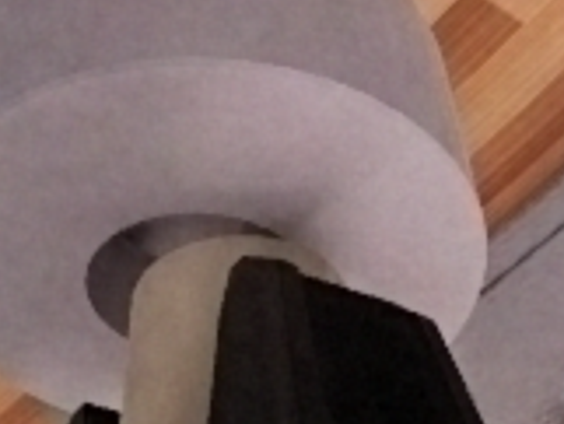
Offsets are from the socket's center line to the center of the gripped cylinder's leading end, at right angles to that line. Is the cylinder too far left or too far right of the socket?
right
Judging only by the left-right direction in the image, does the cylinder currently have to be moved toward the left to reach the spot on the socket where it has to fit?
Yes
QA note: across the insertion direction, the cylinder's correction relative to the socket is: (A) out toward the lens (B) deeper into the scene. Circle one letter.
B
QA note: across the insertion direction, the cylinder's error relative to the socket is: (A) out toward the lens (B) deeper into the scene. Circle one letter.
A
